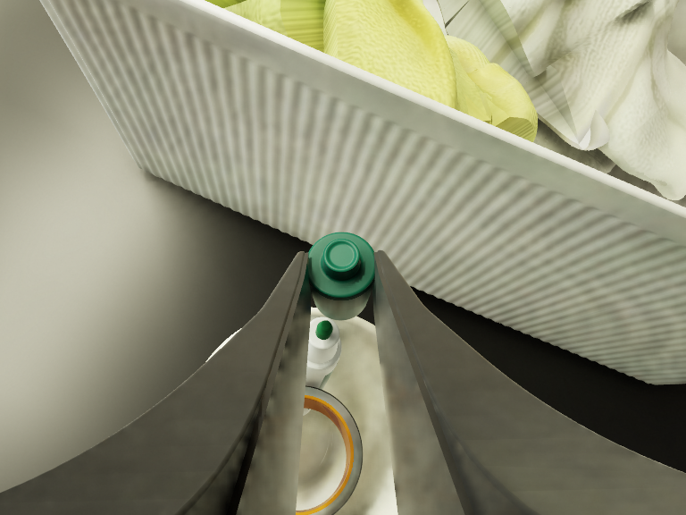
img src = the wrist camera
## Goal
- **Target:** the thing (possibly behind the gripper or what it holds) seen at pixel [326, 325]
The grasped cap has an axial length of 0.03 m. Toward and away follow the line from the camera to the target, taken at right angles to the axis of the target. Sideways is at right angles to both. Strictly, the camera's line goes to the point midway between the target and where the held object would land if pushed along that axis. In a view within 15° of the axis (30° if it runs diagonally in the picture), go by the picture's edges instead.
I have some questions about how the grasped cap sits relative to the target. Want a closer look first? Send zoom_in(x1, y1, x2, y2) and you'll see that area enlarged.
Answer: zoom_in(280, 250, 390, 360)
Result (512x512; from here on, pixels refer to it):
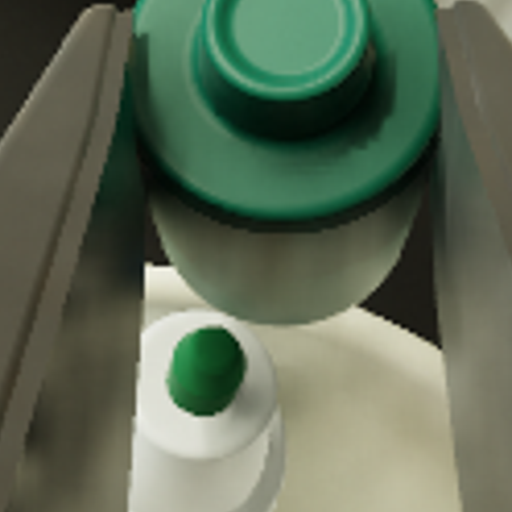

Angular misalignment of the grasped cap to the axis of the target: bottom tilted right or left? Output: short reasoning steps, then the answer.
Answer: Bottom at (283, 206)
20 mm back along its center line: (281, 85)
If it were straight, that would be at (342, 106)
The difference has a component of 63.7 px left
At about 17.08 px/mm, that's 63.7 / 17.08 = 3.7 mm
Its top leans asin(3.7 / 20) = 11° that way, so its bottom points right
=> right

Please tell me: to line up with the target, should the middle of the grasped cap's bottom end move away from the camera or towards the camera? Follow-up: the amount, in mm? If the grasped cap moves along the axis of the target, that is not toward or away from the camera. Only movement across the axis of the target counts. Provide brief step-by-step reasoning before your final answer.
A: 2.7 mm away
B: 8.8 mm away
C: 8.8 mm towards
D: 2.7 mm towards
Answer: Bottom at (283, 206), target at (215, 350)
Gap along the axis ≈ 7.1 mm
Pushed straight on, it lands at (266, 236)
Its miss has a component of 123.2 px away from the camera
Scale that way ≈ 14.05 px/mm
Offset = 123.2 / 14.05 = 8.8 mm
=> C
